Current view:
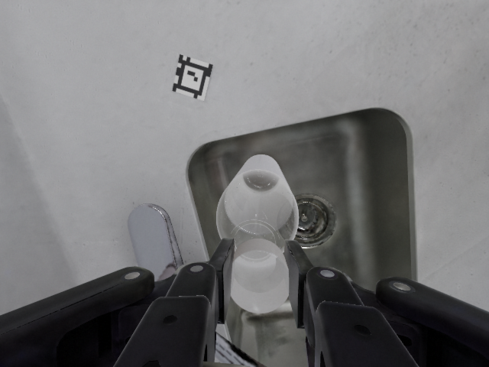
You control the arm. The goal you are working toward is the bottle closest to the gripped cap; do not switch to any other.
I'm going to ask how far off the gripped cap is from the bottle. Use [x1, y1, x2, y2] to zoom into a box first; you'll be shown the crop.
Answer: [200, 190, 330, 320]
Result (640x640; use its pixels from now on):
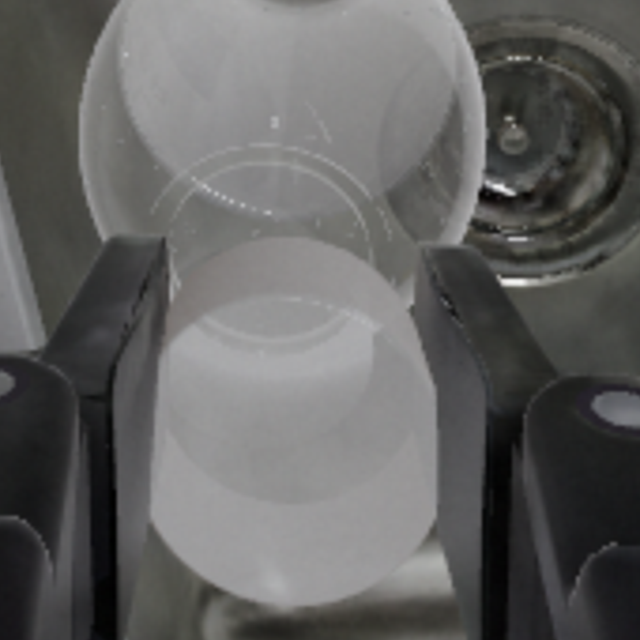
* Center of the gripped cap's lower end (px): (287, 370)
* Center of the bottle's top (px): (266, 269)
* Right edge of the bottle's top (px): (395, 280)
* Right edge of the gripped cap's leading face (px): (424, 383)
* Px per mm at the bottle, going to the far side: 7.0
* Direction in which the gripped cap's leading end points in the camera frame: [0.07, -0.03, 1.00]
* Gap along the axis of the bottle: 21.0 mm
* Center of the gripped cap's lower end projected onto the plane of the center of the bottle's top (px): (291, 271)
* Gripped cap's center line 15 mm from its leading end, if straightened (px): (283, 468)

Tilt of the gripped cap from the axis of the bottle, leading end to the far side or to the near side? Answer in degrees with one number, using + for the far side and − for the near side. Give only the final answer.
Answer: 12

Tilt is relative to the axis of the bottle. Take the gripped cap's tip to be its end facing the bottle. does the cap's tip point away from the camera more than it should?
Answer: yes
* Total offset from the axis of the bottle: 3.3 mm
